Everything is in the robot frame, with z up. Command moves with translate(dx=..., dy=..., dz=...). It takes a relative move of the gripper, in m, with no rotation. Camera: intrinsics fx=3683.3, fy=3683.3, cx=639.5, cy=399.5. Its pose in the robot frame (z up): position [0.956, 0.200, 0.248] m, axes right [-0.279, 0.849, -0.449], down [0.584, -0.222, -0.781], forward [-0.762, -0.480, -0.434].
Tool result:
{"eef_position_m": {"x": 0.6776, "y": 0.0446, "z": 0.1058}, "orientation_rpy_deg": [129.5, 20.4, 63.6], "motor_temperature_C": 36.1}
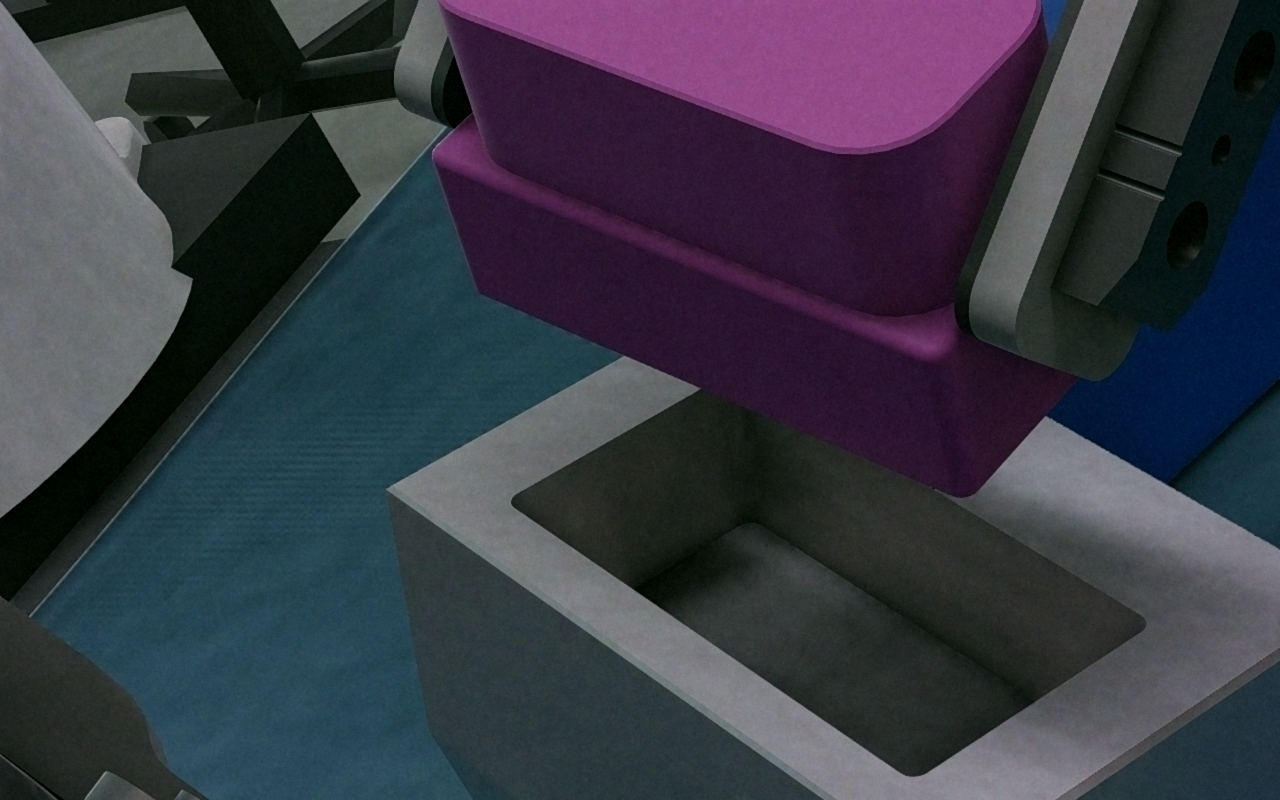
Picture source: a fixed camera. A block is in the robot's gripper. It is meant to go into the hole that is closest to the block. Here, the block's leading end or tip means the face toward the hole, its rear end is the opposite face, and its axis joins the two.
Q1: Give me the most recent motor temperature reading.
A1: 36.1 C
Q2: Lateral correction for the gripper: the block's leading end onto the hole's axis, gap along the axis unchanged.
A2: translate(dx=0.0015, dy=-0.0007, dz=0.0003)
